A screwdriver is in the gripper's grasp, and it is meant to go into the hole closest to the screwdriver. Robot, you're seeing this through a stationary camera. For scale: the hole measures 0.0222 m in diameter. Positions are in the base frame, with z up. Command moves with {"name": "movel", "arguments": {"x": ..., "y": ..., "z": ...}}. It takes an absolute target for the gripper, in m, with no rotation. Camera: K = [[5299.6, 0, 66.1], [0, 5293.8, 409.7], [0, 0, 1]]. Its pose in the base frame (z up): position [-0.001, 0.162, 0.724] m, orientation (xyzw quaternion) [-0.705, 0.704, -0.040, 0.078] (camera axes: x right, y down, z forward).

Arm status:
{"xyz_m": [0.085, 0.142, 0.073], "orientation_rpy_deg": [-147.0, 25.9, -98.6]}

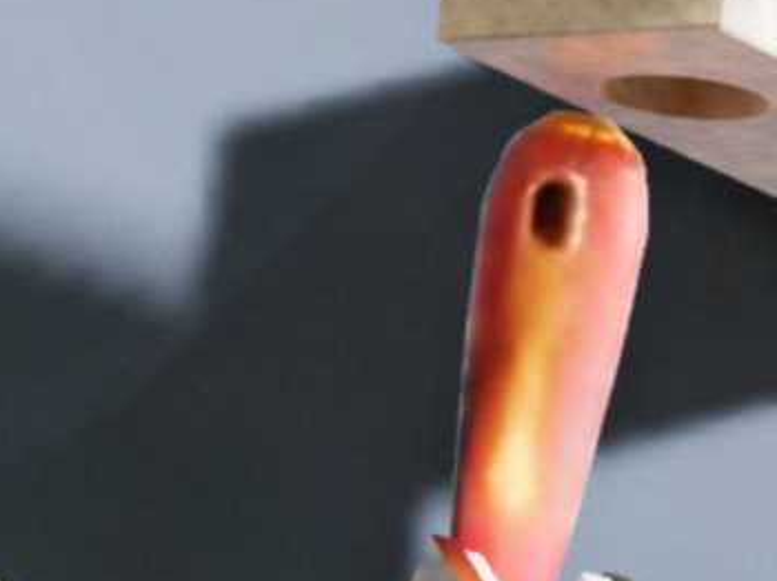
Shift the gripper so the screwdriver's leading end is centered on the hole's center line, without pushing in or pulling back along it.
{"name": "movel", "arguments": {"x": 0.083, "y": 0.130, "z": 0.068}}
